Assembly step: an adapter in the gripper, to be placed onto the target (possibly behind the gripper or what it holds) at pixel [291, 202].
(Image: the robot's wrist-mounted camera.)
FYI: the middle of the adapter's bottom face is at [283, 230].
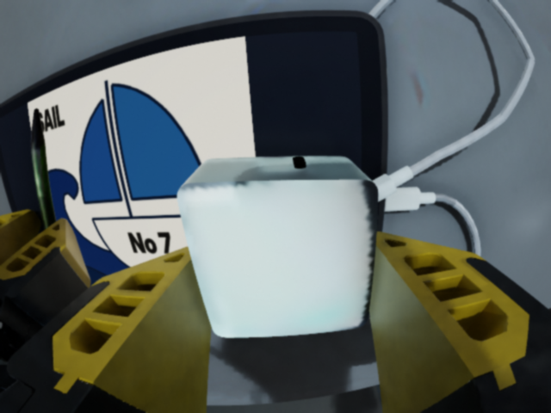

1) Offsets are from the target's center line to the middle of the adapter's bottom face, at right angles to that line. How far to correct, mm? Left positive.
-3 mm

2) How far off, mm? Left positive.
3 mm

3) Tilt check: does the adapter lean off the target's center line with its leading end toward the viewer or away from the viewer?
toward

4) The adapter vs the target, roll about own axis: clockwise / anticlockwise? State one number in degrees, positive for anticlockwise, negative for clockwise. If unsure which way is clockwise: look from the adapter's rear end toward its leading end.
-1

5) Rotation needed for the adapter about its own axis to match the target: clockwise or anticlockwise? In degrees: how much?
1 deg anticlockwise

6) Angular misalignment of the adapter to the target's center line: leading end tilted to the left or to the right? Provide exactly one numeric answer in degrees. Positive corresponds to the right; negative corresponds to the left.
-3

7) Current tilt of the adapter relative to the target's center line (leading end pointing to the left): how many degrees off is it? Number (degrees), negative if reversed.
3

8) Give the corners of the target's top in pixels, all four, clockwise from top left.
[169, 30], [382, 10], [372, 324], [226, 331]

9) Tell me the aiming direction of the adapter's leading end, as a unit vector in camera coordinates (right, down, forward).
[-0.01, -0.40, 0.91]

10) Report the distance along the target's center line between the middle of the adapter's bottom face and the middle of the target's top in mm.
25 mm

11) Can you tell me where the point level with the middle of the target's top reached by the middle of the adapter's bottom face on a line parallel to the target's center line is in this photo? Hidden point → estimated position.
[285, 203]

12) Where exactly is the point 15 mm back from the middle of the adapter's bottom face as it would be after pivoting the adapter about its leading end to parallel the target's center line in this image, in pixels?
[282, 253]
